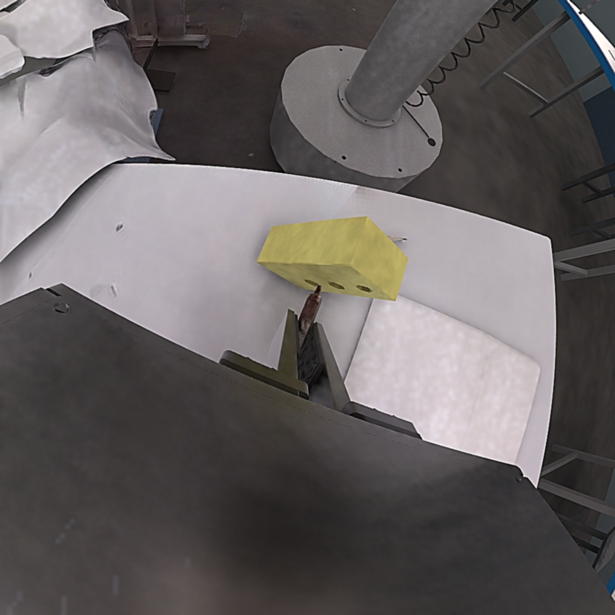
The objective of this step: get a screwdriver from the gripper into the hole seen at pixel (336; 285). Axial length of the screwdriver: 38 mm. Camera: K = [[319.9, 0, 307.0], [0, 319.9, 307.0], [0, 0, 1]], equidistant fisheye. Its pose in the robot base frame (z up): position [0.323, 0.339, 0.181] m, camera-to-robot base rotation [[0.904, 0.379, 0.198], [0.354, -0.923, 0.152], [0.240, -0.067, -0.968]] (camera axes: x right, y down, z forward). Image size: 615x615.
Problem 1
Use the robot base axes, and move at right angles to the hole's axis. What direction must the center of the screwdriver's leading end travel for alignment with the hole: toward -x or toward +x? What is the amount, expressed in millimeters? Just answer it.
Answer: 9.4 mm +x
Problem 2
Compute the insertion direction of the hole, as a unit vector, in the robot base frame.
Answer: [0.00, 1.00, 0.00]
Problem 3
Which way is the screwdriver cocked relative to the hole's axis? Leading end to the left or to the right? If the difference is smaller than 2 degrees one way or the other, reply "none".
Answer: none
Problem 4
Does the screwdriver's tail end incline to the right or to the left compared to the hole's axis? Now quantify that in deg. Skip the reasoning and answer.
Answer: 1 degree left
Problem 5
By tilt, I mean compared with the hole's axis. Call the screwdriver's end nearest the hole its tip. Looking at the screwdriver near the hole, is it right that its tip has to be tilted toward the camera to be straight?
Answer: Yes
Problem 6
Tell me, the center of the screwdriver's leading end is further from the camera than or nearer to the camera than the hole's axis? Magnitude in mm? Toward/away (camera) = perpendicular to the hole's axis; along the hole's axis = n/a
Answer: Can't tell exactly from this view: somewhere between 7.0 mm nearer and 3.0 mm further. I'd look again from closer, or from another side.
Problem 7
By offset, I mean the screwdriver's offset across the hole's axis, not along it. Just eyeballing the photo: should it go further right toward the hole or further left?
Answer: It should go further right.
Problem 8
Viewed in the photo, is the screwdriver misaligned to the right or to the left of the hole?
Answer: Left
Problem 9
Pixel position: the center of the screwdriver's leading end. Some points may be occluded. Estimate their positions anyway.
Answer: (320, 285)
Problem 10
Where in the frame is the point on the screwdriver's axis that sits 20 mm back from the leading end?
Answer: (307, 317)
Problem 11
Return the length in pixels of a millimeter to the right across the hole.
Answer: 1.7
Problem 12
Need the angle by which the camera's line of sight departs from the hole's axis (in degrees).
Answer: 76
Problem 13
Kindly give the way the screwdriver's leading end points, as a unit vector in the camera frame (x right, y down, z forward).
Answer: [0.36, -0.89, 0.28]
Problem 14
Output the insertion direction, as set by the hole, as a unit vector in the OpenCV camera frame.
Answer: [0.35, -0.92, 0.15]
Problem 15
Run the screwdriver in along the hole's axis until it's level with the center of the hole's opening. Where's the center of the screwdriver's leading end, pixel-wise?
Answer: (322, 278)
